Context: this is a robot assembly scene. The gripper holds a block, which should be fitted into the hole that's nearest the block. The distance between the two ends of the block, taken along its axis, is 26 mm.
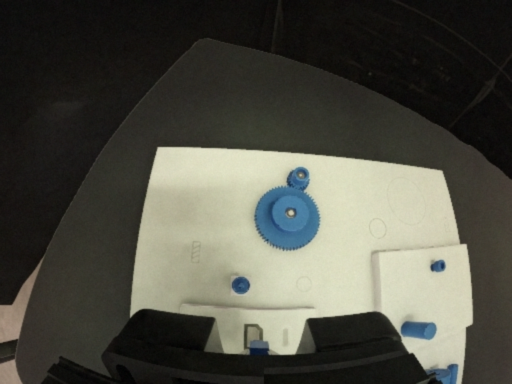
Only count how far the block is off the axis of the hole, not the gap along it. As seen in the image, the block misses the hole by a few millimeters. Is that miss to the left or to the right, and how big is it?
To the right, 2 mm
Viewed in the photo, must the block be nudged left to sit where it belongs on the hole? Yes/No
Yes
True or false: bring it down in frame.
False
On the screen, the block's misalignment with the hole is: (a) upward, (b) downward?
(b) downward
